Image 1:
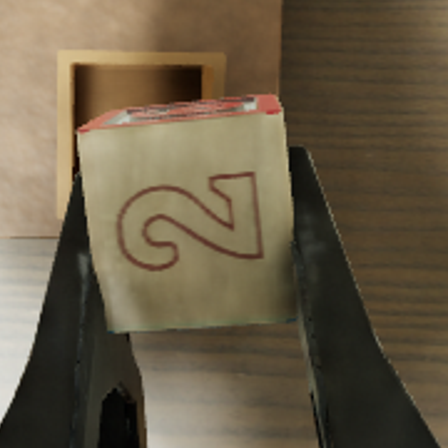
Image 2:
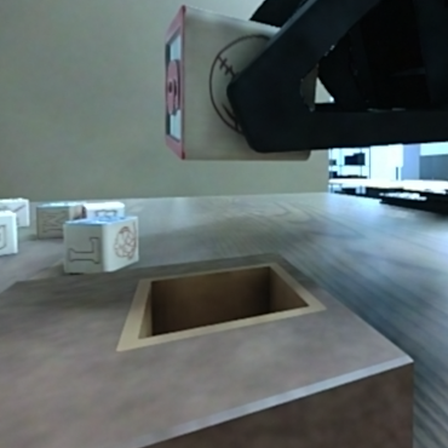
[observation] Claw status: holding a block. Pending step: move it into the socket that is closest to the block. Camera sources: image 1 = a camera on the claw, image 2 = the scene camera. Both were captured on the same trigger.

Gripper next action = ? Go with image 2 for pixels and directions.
Tilt the block's back end 3° to the left and 10° further from the camera, pivoting on its leading end. Twist it 8° clockwise, as seen from its back end. Move the block 3.3 mm to the left and 9.8 mm nearer to the camera. Then slide it straight in.

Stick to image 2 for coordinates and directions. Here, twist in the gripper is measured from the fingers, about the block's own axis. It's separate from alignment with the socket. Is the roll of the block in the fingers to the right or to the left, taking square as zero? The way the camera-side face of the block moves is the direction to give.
Left
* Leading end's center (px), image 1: (200, 184)
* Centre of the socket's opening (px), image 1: (140, 136)
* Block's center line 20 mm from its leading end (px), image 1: (192, 210)
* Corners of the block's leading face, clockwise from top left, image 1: (111, 109), (272, 93), (289, 260), (130, 272)
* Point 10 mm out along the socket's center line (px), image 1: (142, 142)
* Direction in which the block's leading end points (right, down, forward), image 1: [0.13, -0.11, 0.99]
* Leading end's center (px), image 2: (234, 154)
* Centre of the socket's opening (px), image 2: (222, 292)
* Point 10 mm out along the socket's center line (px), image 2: (221, 250)
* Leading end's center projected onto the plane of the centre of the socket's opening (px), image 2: (235, 277)
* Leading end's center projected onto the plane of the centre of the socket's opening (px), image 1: (181, 157)
